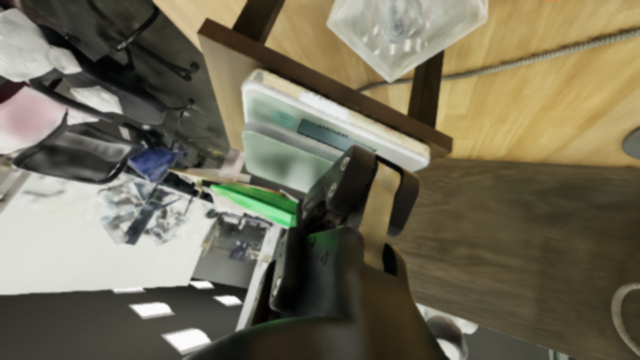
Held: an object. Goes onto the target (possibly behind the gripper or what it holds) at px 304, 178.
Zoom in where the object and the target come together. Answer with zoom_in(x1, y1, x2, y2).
zoom_in(210, 10, 490, 290)
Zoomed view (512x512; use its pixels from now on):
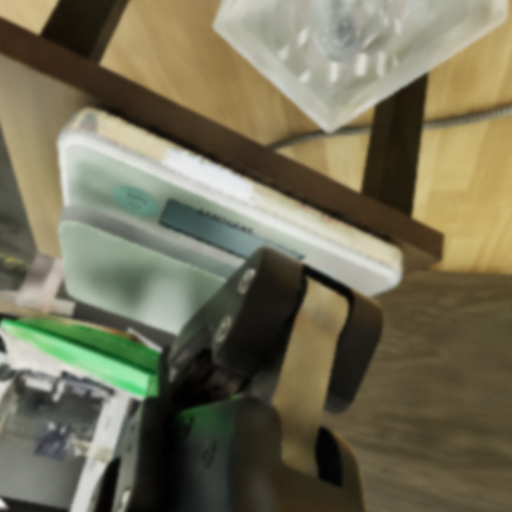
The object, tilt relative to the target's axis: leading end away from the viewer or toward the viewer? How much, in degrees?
0 deg
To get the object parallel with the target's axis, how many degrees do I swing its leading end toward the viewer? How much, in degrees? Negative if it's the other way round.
0
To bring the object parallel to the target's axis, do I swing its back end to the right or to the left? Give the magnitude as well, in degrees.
Right, 6 deg
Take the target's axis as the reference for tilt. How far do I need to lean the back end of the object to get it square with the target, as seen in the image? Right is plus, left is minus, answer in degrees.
6°
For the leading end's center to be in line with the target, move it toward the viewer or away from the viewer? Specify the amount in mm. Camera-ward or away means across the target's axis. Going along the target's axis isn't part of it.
Hard to tell from this view: somewhere between 9 mm toward and 9 mm away. A closer look or another angle would help.
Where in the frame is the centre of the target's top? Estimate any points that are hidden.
(173, 307)
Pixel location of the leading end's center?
(153, 366)
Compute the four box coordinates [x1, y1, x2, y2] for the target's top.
[54, 213, 336, 354]
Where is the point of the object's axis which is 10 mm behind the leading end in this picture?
(146, 380)
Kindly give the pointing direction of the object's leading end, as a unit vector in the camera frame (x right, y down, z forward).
[0.37, -0.88, 0.31]
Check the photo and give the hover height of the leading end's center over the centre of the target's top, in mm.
43 mm
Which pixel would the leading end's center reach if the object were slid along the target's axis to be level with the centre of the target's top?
(172, 304)
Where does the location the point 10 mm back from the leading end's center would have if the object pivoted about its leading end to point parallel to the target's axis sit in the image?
(148, 381)
